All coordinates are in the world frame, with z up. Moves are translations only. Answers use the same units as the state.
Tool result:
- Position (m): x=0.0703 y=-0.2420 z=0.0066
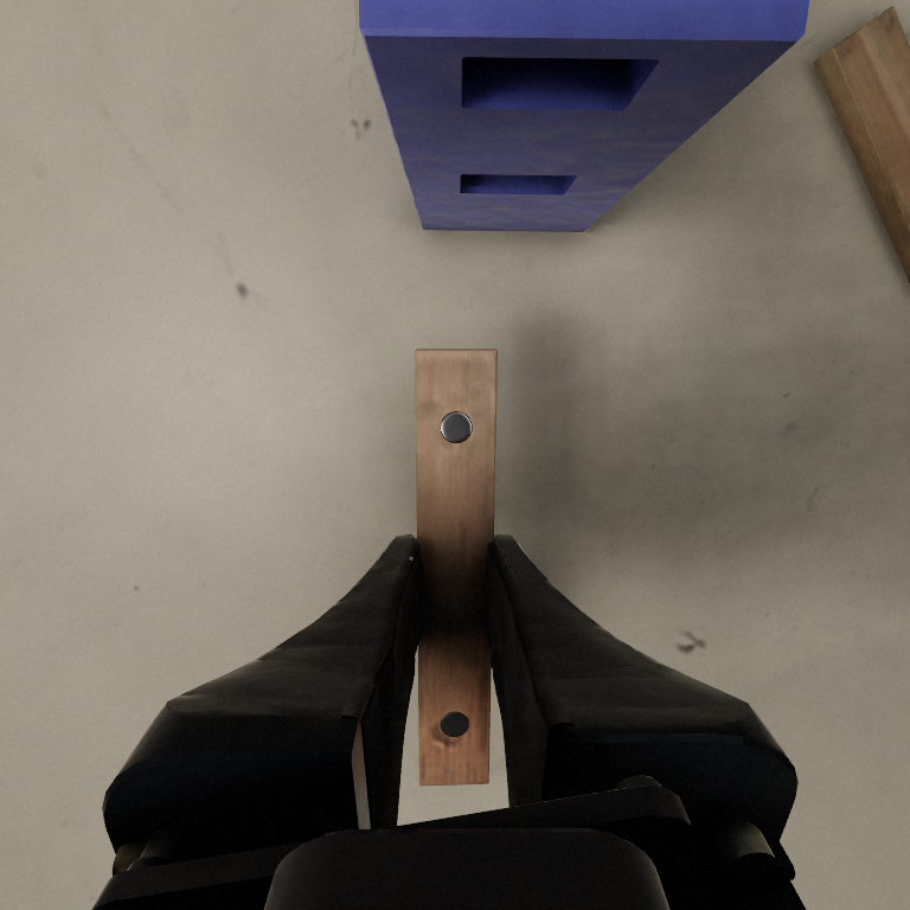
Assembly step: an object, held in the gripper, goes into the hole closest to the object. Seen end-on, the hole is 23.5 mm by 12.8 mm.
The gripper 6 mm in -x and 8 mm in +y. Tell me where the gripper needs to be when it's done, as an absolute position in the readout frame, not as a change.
x=0.0643 y=-0.2340 z=0.0066
